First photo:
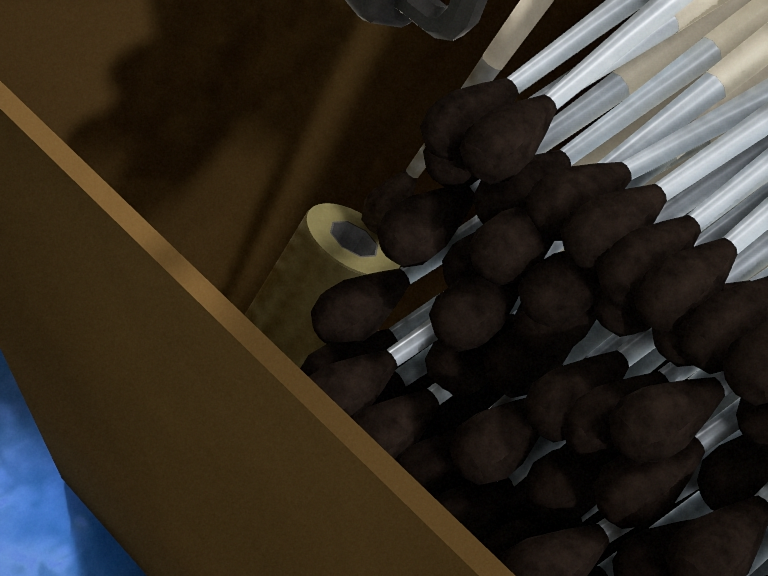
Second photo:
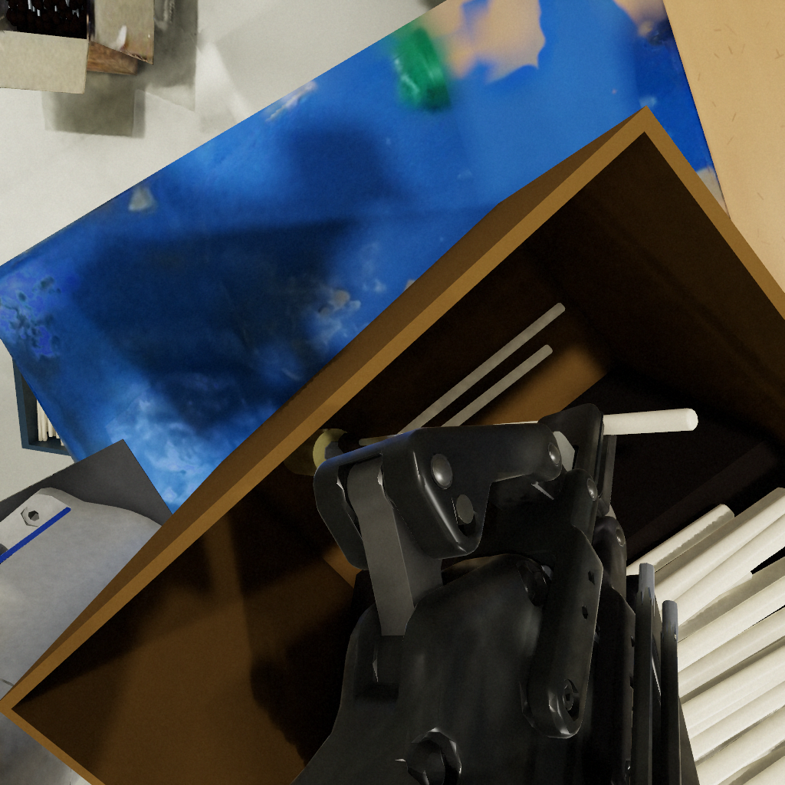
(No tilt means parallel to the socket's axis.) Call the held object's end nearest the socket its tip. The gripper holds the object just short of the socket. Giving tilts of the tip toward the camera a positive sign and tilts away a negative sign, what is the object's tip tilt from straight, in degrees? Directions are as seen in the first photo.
+3°
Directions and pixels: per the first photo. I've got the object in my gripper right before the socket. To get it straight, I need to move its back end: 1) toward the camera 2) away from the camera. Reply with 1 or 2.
1
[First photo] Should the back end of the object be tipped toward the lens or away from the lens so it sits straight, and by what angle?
Toward the lens, 3°
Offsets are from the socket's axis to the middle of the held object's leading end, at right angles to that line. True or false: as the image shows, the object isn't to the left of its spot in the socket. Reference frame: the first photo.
True
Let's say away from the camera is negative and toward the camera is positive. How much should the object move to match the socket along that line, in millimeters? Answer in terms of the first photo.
+6.3 mm
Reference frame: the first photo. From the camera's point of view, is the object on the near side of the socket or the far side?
The far side.
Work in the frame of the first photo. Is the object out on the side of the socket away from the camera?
Yes
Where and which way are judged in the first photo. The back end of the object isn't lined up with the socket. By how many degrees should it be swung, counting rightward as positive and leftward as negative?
-3°
